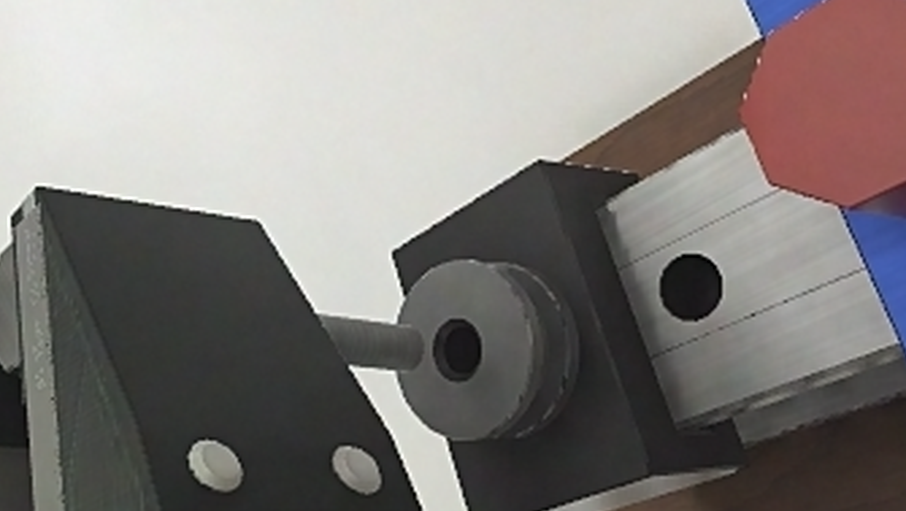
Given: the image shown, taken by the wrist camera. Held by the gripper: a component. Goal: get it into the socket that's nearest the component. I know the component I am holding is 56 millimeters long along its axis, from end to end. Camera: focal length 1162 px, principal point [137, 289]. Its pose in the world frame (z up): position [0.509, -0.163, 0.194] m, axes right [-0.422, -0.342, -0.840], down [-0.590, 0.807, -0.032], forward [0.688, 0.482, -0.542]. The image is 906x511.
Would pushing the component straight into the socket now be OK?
No. Tilt the component's tail end 4.9° down in the image and 3.5° closer to the camera, pivoting on its leading end. Then guide it straight in.

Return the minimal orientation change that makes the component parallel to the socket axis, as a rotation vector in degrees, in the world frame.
[-2, -6, 0]

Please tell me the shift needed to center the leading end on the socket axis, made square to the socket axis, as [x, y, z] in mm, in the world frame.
[0.2, 0.3, 0.0]

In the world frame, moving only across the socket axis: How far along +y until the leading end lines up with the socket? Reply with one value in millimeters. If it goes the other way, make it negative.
+0.3

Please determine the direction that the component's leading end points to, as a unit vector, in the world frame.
[-0.10, 0.03, -0.99]

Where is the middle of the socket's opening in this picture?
[457, 350]

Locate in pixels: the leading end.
[412, 349]

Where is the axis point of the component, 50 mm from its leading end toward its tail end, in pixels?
[63, 307]

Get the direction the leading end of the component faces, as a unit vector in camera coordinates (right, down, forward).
[0.87, 0.12, 0.48]

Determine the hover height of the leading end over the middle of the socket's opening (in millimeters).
8.6 mm

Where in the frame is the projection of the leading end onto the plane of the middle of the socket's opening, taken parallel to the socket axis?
[459, 349]

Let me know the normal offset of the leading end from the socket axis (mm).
0.4 mm

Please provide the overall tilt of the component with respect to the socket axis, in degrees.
6.1°
